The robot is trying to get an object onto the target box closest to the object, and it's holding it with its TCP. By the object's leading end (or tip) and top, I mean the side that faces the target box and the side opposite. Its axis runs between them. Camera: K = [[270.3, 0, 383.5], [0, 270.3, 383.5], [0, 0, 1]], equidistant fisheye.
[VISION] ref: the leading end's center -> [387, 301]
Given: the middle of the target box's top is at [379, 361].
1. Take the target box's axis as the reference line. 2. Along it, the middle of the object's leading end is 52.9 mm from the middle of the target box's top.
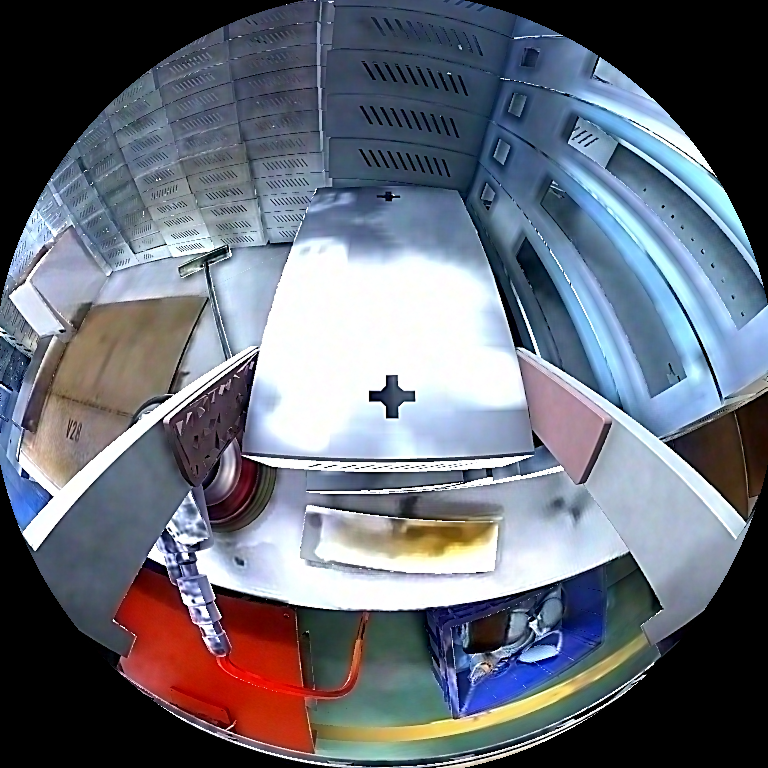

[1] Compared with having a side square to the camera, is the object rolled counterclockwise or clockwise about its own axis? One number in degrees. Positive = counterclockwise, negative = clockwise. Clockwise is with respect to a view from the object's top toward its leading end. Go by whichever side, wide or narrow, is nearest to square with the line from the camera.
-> 1

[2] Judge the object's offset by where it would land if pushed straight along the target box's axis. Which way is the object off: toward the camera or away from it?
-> Away from the camera, 4.6 mm.

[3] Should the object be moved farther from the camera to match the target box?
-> No

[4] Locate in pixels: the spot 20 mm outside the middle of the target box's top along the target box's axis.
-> [381, 344]

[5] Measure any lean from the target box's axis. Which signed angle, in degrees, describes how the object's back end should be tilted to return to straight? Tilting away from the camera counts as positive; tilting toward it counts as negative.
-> +2°

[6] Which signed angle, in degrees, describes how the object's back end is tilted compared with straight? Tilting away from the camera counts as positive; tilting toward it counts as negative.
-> -2°

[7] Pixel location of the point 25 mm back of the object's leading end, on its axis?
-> [387, 264]

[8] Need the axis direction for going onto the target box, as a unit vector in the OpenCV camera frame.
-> [-0.09, 0.42, 0.90]

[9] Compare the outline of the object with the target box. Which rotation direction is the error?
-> Clockwise

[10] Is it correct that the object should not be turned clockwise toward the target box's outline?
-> Yes

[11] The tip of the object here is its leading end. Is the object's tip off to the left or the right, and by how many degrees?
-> The right, 5°

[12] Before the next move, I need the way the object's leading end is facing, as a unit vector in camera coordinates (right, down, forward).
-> [0.00, 0.41, 0.91]

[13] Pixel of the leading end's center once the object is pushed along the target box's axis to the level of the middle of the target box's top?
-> [379, 355]
